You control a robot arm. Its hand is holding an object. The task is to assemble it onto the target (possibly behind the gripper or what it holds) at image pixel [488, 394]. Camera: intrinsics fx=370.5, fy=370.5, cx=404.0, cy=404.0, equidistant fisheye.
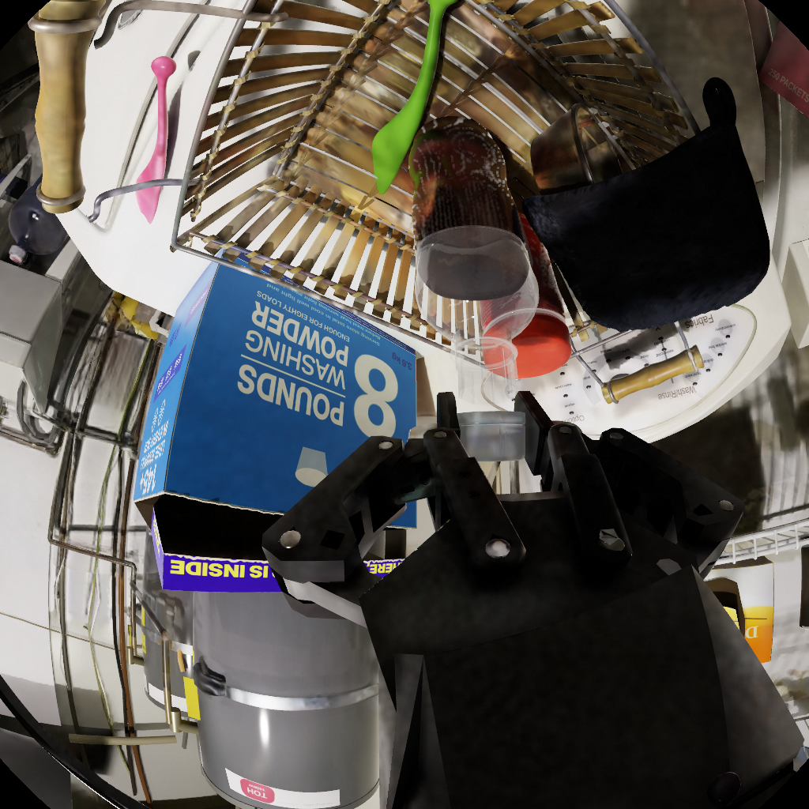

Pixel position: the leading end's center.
(488, 414)
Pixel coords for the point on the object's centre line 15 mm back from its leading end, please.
(489, 449)
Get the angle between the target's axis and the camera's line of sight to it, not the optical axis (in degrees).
67°
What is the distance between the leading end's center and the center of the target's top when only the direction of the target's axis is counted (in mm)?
8 mm
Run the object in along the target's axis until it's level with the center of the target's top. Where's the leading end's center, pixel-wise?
(487, 395)
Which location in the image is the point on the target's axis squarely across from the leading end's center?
(489, 412)
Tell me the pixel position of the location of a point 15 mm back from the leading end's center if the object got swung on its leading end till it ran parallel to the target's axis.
(490, 448)
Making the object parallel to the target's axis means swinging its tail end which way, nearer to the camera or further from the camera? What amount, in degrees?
nearer, 16°
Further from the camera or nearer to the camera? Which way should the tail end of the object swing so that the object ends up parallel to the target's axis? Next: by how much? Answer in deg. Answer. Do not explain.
nearer, 16°
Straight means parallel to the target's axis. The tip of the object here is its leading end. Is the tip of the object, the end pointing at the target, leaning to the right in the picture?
Yes
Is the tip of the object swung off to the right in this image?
Yes.
